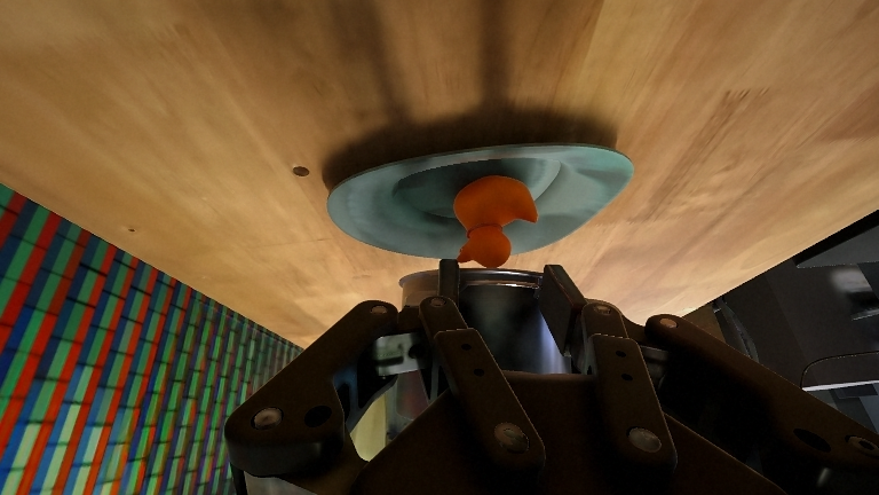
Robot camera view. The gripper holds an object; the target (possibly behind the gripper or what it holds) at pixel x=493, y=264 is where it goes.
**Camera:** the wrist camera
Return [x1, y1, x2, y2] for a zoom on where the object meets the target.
[360, 180, 590, 410]
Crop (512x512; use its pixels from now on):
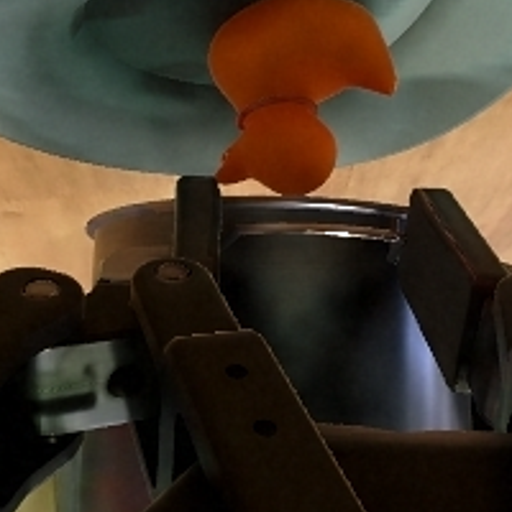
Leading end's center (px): [275, 234]
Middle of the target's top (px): [297, 189]
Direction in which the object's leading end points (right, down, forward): [0.04, -0.96, 0.27]
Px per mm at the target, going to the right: 3.9
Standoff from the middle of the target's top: 10.8 mm
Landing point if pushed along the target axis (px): [269, 195]
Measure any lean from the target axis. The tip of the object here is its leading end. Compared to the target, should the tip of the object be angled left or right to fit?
Left.
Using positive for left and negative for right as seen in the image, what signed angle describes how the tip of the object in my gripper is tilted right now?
-8.9°
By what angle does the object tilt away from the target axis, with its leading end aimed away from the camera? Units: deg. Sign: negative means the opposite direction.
-9.4
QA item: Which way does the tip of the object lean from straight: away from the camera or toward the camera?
The tip leans 9.4° toward the camera.
